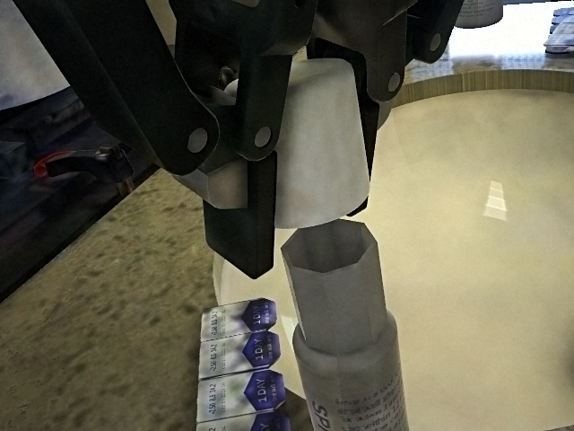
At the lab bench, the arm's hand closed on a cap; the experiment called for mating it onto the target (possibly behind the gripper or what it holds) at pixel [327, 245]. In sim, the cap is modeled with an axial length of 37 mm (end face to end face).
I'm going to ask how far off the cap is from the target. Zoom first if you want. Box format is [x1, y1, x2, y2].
[200, 0, 500, 300]
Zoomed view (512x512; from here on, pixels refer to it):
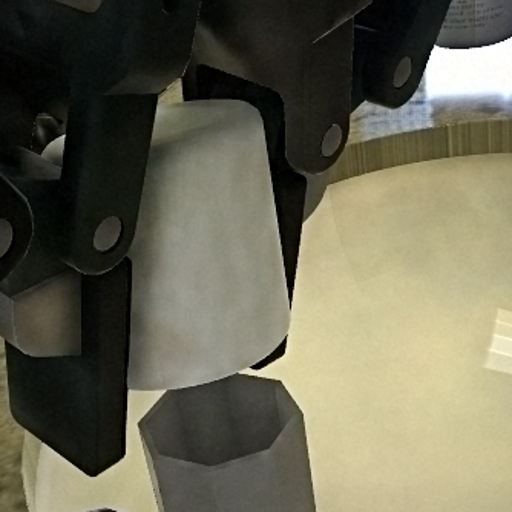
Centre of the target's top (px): (218, 418)
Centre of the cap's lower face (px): (186, 345)
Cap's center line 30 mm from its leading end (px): (152, 169)
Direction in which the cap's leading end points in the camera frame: [0.19, 0.89, 0.41]
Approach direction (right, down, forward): [0.19, 0.83, 0.53]
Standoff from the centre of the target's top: 19.5 mm
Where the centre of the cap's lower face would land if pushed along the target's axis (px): (205, 438)

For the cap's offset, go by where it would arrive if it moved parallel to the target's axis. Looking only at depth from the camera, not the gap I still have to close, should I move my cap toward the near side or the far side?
Toward the far side.

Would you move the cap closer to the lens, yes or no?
No

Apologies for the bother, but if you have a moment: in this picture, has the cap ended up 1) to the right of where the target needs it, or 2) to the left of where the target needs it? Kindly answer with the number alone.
2

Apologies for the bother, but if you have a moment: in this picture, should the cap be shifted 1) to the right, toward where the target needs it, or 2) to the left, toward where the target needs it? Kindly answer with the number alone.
1

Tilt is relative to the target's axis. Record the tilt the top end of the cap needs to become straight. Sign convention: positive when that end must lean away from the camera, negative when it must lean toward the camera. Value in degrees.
-8°

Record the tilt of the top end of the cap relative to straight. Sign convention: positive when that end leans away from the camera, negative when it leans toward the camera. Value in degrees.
8°
